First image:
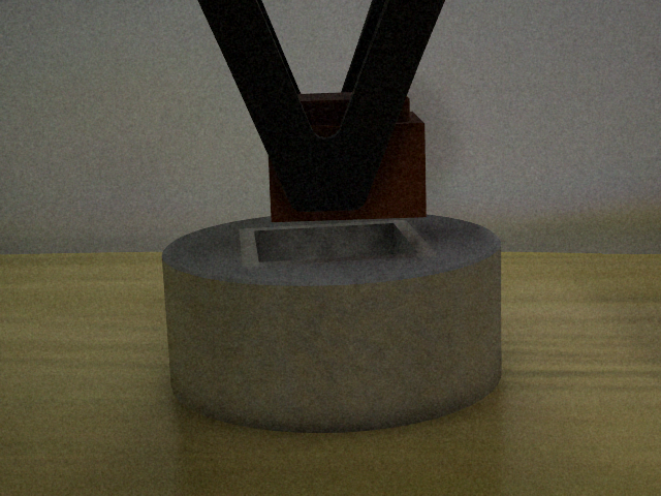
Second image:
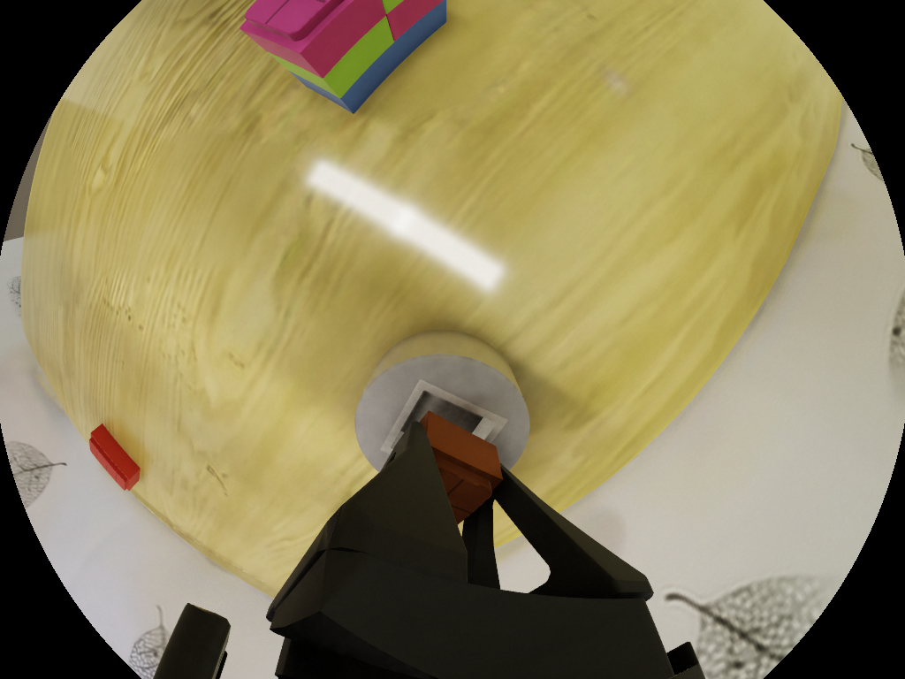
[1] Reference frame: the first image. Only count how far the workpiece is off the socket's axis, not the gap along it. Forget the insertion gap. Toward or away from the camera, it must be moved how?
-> Toward the camera
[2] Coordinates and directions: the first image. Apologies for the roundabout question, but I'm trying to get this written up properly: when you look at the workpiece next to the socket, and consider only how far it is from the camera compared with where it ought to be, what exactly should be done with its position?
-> Move it closer to the camera
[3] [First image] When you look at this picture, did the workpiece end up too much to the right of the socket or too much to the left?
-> right
